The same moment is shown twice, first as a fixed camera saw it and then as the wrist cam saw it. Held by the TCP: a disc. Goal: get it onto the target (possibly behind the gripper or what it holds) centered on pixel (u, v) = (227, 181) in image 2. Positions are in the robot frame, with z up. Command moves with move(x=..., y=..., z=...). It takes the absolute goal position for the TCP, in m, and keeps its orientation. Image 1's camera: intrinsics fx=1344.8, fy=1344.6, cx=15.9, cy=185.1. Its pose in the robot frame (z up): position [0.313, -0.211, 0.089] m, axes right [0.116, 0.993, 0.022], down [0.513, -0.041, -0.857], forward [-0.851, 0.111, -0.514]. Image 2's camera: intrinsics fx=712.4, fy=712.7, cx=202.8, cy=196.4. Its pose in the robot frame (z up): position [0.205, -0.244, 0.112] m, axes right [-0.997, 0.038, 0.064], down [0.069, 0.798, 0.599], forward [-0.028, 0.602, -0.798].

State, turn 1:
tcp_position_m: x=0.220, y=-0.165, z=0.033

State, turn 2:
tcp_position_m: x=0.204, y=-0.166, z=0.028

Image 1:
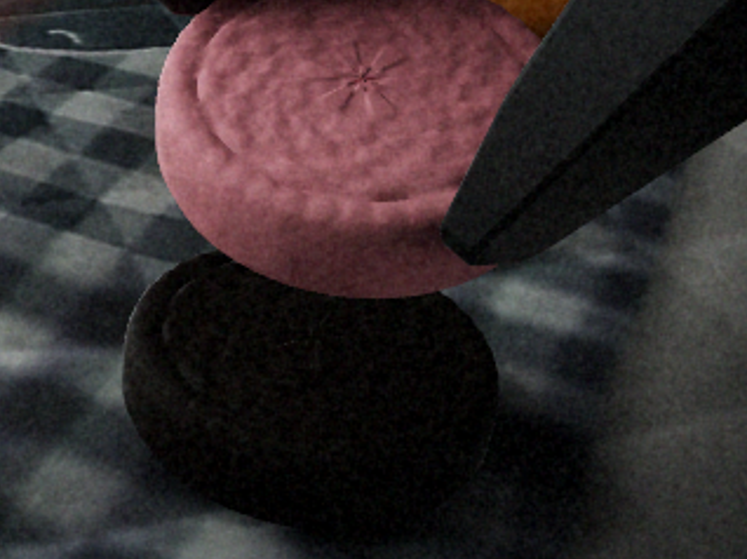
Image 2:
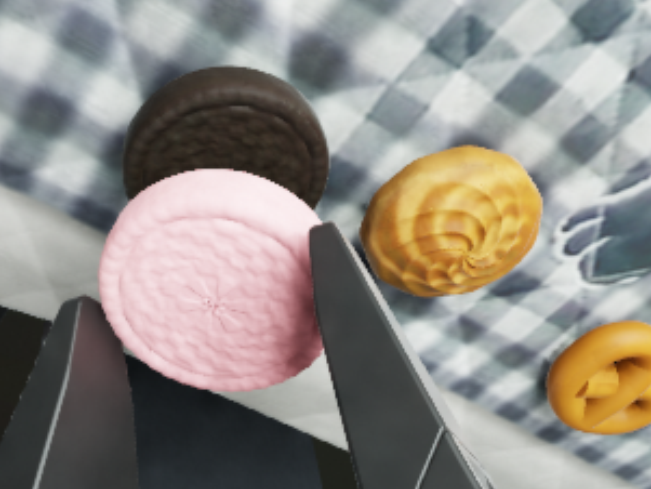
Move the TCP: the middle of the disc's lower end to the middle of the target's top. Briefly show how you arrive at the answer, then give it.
Now at x=0.204, y=-0.166, z=0.028
Move by x=-0.003, y=0.000, z=-0.025
x: 0.204 - 0.003 = 0.201
y: -0.166 + 0.000 = -0.166
z: 0.028 - 0.025 = 0.003
Answer: move(x=0.201, y=-0.166, z=0.003)

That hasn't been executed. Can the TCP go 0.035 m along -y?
move(x=0.204, y=-0.201, z=0.028)
